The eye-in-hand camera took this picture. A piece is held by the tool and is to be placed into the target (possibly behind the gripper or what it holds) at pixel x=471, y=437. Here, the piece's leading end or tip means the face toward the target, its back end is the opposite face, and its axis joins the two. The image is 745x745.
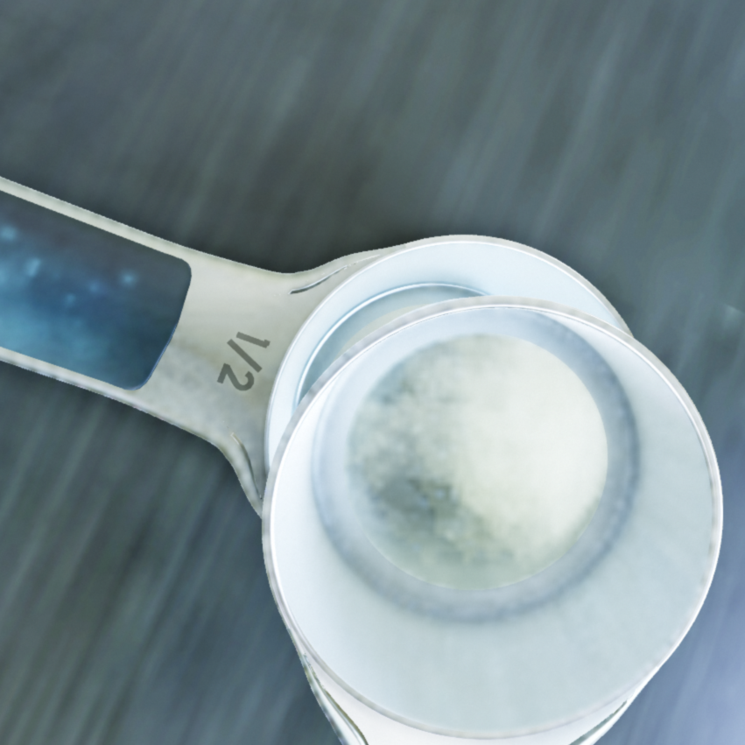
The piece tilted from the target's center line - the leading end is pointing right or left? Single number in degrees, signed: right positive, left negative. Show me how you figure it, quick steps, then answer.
Leading end at (476,461)
20 mm back along its center line: (492,509)
If it were straight, that would be at (512,480)
The difference has a component of 19.1 px left
At about 7.19 px/mm, that's 19.1 / 7.19 = 2.7 mm
Its back end leans asin(2.7 / 20) = 8° that way, so its leading end points right
So: 8

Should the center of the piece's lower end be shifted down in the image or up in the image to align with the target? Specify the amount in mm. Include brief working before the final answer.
Leading end at (476,461), target at (471,437)
Gap along the axis ≈ 11.4 mm
Pushed straight in, it lands at (461,453)
Its miss has a component of 15.8 px down in the image
Scale that way ≈ 5.75 px/mm
Offset = 15.8 / 5.75 = 2.7 mm
So: 2.7 mm up

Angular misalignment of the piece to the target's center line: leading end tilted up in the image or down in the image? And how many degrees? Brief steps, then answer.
Leading end at (476,461)
20 mm back along its center line: (492,509)
If it were straight, that would be at (512,480)
The difference has a component of 29.5 px down in the image
At about 7.6 px/mm, that's 29.5 / 7.6 = 3.9 mm
Its back end leans asin(3.9 / 20) = 11° that way, so its leading end points up in the image
So: 11 deg up

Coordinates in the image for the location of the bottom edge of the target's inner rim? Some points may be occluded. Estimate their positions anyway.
(471,643)

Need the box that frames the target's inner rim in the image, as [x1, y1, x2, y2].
[270, 243, 651, 641]

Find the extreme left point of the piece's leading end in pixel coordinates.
(309,459)

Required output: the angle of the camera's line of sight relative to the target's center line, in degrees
14

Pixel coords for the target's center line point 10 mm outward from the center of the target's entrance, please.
(485,443)

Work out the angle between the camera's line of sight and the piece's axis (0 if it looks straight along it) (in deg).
19
